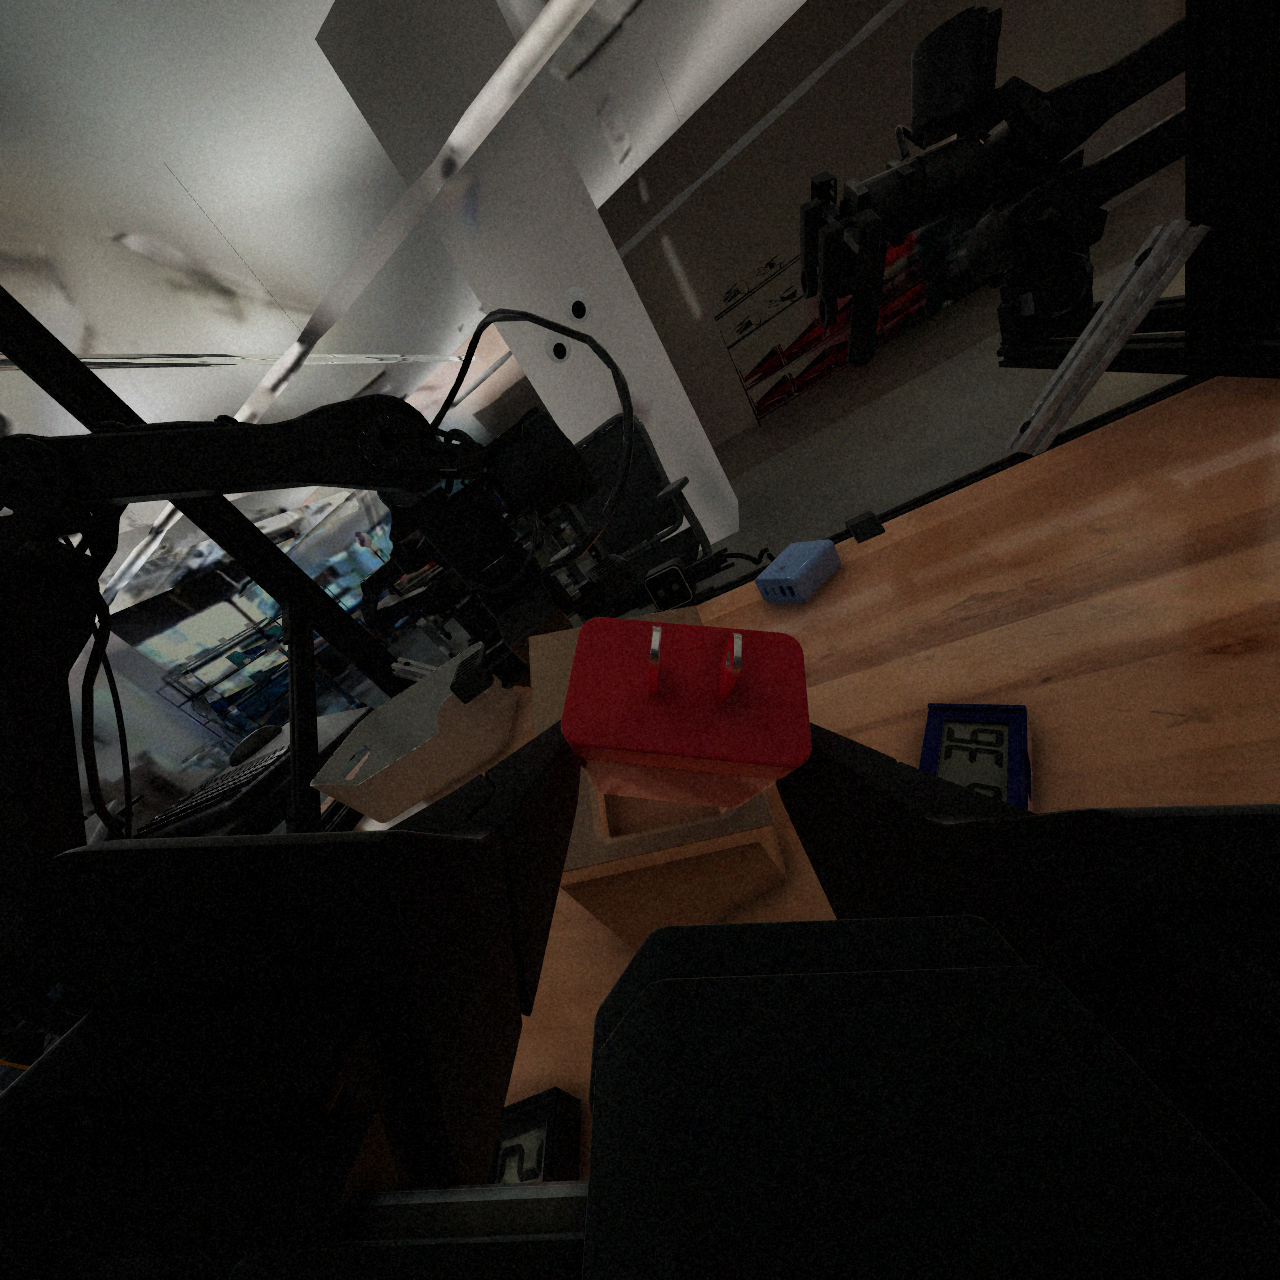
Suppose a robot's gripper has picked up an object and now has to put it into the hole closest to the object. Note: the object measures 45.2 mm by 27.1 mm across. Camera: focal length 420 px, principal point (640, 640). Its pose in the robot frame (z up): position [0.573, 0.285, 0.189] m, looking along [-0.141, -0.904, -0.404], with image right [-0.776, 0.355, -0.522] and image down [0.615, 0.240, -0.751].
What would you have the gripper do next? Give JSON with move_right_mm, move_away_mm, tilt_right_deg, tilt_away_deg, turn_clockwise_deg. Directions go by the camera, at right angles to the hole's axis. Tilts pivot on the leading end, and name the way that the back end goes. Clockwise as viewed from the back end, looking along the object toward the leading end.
{"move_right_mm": -4.2, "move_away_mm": 0.9, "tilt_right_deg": -3, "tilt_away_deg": 6, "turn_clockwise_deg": -17}
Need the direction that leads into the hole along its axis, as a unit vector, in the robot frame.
[0.19, -0.58, -0.79]
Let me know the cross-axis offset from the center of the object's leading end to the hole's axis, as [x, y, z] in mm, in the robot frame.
[2.8, -2.3, 2.4]
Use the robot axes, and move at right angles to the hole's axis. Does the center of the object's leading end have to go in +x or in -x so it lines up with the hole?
+x
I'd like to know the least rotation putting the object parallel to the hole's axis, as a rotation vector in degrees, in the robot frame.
[7, 0, 2]
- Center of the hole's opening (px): (659, 785)
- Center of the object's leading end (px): (670, 754)
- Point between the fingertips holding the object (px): (672, 735)
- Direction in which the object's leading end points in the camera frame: [0.01, 0.48, 0.88]
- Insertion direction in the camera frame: [0.06, 0.57, 0.82]
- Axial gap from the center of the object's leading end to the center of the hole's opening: 35.0 mm
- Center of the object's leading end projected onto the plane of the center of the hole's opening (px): (670, 787)
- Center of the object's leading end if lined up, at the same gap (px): (656, 752)
